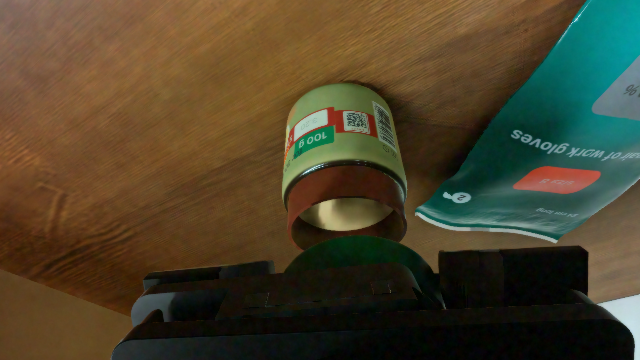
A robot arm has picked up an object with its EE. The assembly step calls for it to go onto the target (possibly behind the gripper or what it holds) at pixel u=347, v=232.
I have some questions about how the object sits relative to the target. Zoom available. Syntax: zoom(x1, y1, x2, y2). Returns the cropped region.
zoom(210, 30, 540, 360)
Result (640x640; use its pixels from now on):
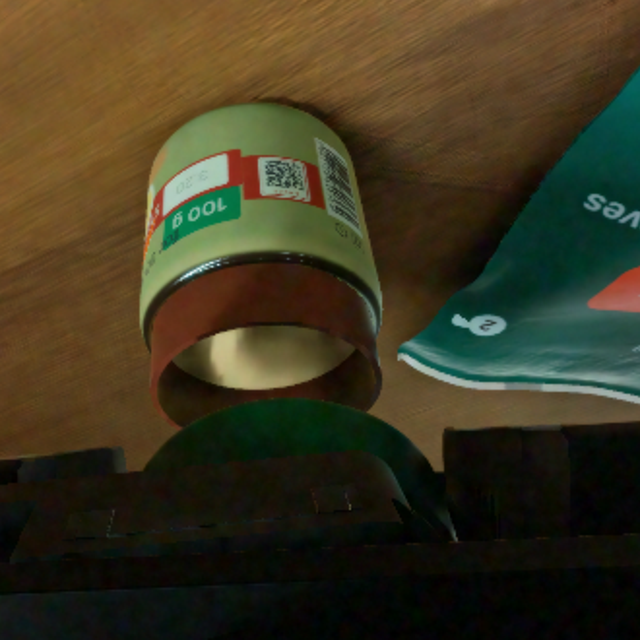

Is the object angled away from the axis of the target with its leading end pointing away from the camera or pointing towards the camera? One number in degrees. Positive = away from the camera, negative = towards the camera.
20

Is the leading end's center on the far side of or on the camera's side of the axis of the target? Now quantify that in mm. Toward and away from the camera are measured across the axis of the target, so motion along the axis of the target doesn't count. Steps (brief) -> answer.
Leading end at [286, 521], target at [265, 392]
Gap along the axis ≈ 39.8 mm
Pushed straight on, it lands at [274, 367]
Its miss has a component of 23.7 px towards the camera
Scale that way ≈ 2.23 px/mm
Offset = 23.7 / 2.23 = 10.6 mm
Answer: Camera's side, 10.6 mm

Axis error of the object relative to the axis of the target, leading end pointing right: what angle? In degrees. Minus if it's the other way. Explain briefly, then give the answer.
Leading end at [286, 521]
10 mm back along its center line: [288, 557]
If it were straight, that would be at [290, 566]
The difference has a component of 1.1 px left
At about 4.89 px/mm, that's 1.1 / 4.89 = 0.2 mm
Its back end leans asin(0.2 / 10) = 1° that way, so its leading end points right
Answer: 1

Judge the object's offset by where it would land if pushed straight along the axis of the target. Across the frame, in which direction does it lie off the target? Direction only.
right

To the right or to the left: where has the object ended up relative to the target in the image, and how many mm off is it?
To the right, 2.5 mm

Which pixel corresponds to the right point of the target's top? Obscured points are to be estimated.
[383, 384]

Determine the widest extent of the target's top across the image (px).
232 px

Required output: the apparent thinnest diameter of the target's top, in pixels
128 px

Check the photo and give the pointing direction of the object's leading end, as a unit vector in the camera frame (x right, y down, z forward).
[0.04, -0.50, 0.87]

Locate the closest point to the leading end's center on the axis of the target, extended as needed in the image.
[276, 541]
